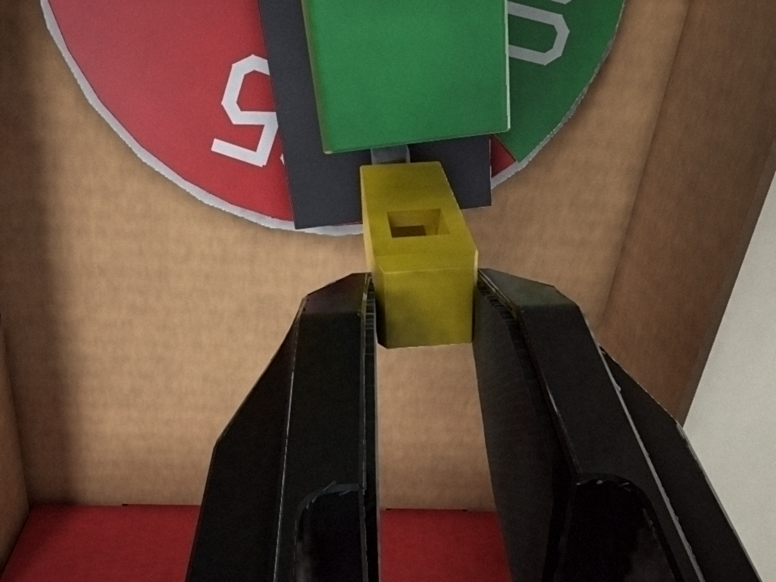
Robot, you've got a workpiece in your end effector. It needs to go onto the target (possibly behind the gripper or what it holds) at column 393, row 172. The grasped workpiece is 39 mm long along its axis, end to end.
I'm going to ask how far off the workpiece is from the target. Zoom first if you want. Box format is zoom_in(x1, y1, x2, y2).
zoom_in(320, 140, 480, 300)
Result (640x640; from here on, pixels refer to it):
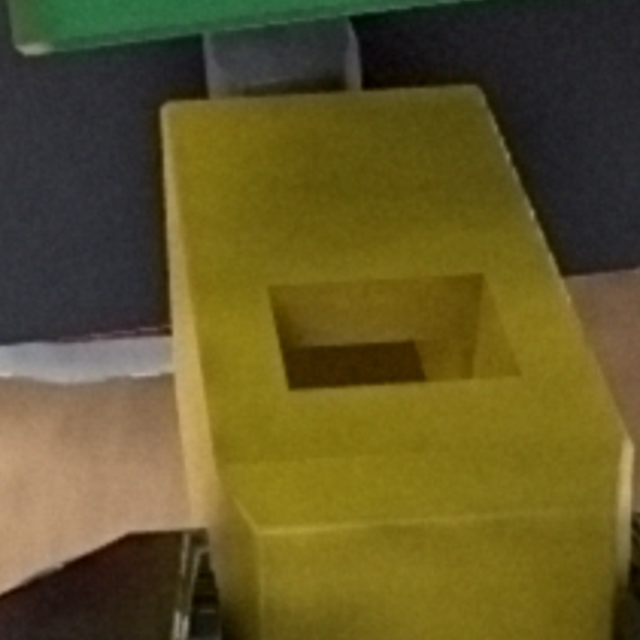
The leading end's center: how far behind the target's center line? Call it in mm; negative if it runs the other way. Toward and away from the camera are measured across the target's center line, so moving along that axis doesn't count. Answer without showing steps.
5
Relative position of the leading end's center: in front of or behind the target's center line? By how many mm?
behind, 5 mm
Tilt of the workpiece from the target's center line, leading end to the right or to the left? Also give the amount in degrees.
right, 1°
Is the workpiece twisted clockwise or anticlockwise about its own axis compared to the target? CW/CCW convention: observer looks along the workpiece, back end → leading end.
clockwise
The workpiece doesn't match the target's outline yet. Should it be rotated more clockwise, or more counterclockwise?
It should be rotated more counterclockwise.
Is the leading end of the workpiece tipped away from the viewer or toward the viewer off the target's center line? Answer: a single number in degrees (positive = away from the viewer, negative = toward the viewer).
-1
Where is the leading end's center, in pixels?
[324, 240]
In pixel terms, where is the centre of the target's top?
[295, 129]
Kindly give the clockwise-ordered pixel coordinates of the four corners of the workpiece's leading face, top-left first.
[160, 100], [480, 82], [479, 373], [175, 392]
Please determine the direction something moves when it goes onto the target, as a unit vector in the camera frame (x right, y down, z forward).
[-0.09, -0.47, 0.88]
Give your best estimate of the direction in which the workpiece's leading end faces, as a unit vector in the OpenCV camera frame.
[-0.08, -0.48, 0.87]
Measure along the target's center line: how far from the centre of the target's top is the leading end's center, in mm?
2 mm
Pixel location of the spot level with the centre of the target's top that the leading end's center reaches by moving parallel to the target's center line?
[319, 223]
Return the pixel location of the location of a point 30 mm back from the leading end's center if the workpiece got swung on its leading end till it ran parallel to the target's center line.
[412, 545]
